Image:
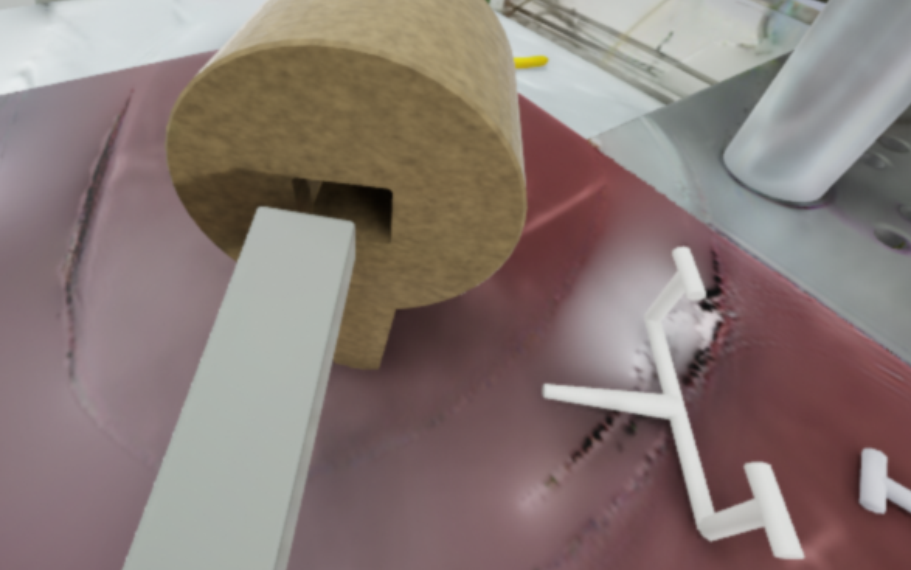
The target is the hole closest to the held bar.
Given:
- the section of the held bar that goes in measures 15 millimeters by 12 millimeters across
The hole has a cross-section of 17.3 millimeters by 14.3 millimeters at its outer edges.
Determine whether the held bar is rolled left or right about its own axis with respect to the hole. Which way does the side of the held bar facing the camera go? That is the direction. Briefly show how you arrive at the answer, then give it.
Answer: Across its leading end, its midline runs from [264, 223] to [356, 238]
Matched to the hole, that would run from [265, 224] to [356, 236]
So it's rolled about 5° right
=> right

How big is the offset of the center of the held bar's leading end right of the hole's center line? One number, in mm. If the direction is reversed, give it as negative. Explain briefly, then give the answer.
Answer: Leading end at [310, 230], hole at [343, 212]
Gap along the axis ≈ 8.0 mm
Pushed straight in, it lands at [323, 196]
Its miss has a component of 24.7 px left
Scale that way ≈ 5.74 px/mm
Offset = 24.7 / 5.74 = 4.3 mm
=> -4.3

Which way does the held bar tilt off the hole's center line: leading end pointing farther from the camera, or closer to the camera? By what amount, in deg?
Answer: closer, 12 degrees

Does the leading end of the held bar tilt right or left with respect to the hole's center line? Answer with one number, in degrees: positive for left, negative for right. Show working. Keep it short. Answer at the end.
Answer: Leading end at [310, 230]
30 mm back along its center line: [250, 438]
If it were straight, that would be at [236, 425]
The difference has a component of 15.6 px right
At about 8.51 px/mm, that's 15.6 / 8.51 = 1.8 mm
Its back end leans asin(1.8 / 30) = 3° that way, so its leading end points left
=> 3

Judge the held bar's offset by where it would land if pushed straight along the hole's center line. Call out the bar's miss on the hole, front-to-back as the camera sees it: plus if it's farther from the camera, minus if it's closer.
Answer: -2.2 mm

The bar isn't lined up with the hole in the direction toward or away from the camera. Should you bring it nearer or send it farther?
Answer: Farther

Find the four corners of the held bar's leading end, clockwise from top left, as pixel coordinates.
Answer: [257, 203], [356, 220], [356, 254], [270, 239]

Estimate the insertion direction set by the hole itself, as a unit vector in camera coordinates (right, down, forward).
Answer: [0.12, -0.70, 0.71]
